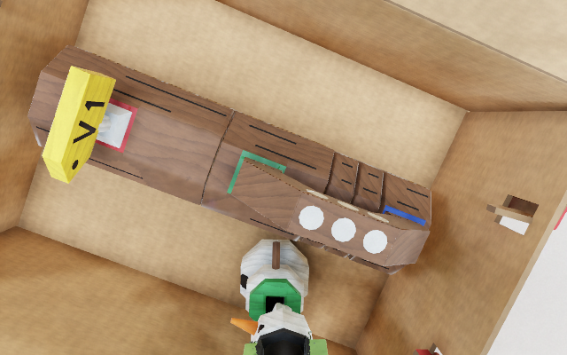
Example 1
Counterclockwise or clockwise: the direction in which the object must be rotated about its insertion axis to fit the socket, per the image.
counterclockwise

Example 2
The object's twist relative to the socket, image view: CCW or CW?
CW

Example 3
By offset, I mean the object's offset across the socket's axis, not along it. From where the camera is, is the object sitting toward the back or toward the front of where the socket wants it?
front

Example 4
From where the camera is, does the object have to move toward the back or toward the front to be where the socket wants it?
back

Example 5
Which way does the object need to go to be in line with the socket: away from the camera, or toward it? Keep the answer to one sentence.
It needs to go away from the camera.

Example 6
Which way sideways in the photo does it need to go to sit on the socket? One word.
left

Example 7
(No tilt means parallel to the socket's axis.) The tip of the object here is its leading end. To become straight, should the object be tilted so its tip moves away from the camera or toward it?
It should be tilted so its tip moves away from the camera.

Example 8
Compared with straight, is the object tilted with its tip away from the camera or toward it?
It's tilted with its tip toward the camera.
